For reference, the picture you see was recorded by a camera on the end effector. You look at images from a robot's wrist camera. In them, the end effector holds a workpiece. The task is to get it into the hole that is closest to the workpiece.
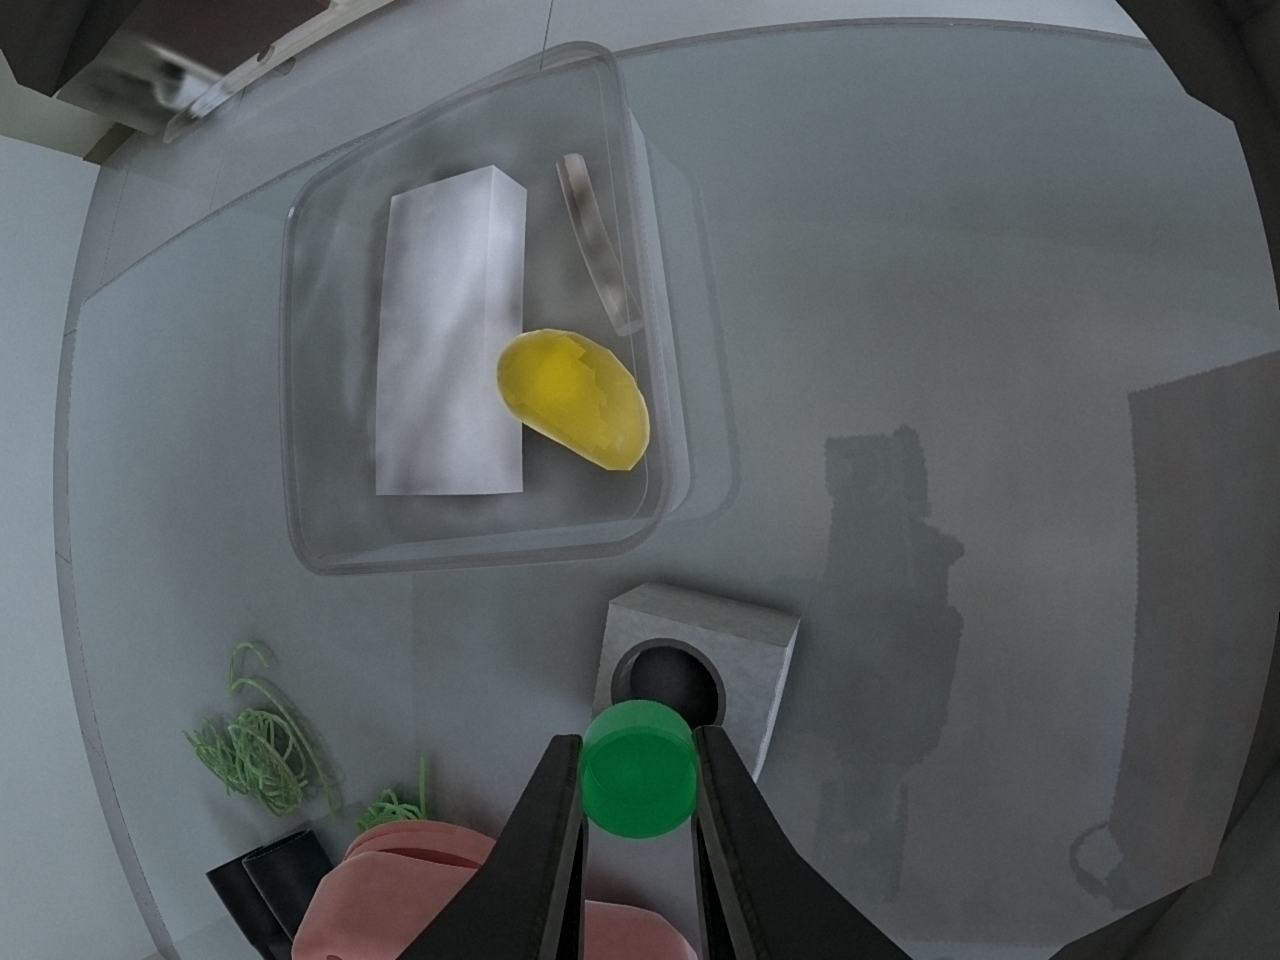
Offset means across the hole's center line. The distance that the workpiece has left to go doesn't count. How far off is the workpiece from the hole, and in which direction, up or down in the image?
1.9 mm down
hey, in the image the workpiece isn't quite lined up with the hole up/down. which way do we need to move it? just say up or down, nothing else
up
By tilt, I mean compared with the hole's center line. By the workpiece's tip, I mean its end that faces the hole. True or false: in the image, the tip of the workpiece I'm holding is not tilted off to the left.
False
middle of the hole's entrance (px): [666, 698]
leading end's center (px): [638, 754]
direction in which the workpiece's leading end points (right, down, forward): [-0.02, 0.00, 1.00]
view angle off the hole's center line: 28 deg
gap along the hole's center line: 23.2 mm
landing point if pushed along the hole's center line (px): [677, 708]
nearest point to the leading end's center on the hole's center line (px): [625, 742]
